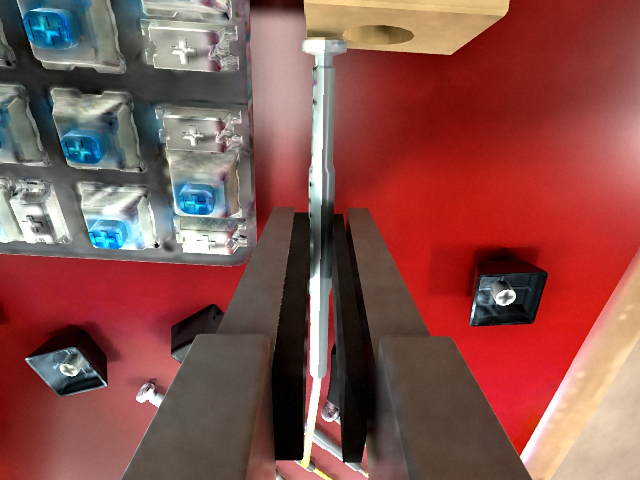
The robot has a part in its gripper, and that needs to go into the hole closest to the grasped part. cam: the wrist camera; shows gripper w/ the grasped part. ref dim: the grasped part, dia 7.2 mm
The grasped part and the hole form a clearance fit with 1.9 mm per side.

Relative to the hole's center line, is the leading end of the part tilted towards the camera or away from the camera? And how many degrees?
12° towards
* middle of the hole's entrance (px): [378, 35]
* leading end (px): [324, 37]
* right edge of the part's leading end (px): [347, 38]
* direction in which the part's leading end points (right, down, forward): [0.03, -0.91, -0.40]
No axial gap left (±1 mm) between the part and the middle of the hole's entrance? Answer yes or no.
yes
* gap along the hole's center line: 0.7 mm
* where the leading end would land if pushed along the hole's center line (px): [324, 32]
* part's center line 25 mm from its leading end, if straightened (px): [315, 196]
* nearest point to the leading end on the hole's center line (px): [377, 40]
